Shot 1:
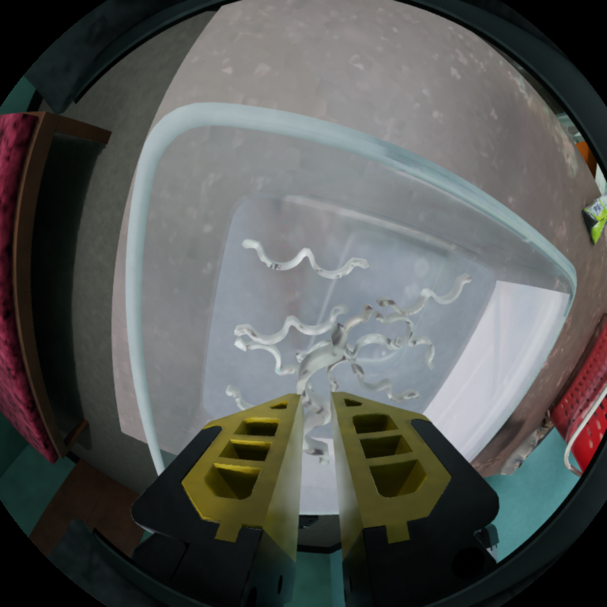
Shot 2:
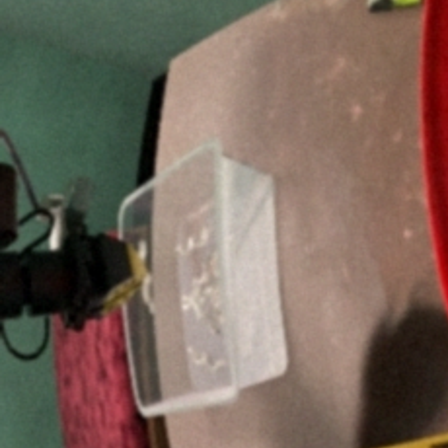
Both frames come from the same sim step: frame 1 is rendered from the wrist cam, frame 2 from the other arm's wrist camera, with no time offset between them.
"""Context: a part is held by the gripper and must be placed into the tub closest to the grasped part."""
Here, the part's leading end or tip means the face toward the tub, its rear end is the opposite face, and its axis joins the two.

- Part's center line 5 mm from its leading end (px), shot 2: [145, 279]
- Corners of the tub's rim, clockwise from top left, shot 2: [120, 208], [215, 140], [238, 392], [141, 409]
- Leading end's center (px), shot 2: [149, 278]
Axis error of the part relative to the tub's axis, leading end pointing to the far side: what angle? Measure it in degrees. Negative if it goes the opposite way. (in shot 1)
0
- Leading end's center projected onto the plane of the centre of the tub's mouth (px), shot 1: [315, 402]
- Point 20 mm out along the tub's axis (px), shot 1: [387, 462]
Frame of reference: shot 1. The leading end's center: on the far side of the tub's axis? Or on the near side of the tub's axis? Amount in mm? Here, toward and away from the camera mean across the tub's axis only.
32 mm to the near side
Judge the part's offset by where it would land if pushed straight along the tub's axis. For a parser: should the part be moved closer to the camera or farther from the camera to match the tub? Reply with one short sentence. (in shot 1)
It should be moved farther from the camera.
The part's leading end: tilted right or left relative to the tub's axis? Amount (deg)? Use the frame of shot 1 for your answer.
4° right
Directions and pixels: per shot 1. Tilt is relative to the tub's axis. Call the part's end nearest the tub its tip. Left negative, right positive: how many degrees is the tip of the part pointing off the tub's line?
4°
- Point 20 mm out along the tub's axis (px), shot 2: [149, 287]
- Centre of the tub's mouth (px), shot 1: [376, 430]
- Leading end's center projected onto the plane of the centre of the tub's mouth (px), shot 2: [149, 278]
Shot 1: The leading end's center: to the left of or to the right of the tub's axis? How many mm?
23 mm left
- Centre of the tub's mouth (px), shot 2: [165, 287]
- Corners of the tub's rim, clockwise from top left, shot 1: [159, 119], [578, 281], [429, 499], [172, 489]
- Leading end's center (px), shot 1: [316, 404]
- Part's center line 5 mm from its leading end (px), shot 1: [316, 413]
